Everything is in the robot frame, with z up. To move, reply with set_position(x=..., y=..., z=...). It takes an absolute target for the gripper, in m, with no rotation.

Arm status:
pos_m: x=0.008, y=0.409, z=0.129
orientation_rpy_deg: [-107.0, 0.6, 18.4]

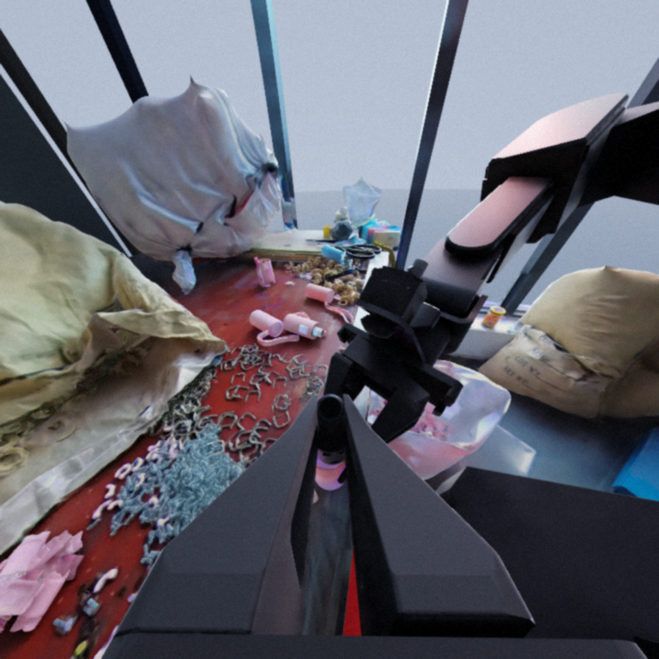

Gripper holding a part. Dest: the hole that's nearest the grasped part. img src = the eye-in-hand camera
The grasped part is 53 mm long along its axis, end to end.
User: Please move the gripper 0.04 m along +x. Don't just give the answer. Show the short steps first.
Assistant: Now at x=0.008, y=0.409, z=0.129
Move by x=0.040, y=0.000, z=0.000
x: 0.008 + 0.040 = 0.048
y: 0.409 + 0.000 = 0.409
z: 0.129 + 0.000 = 0.129
=> set_position(x=0.048, y=0.409, z=0.129)
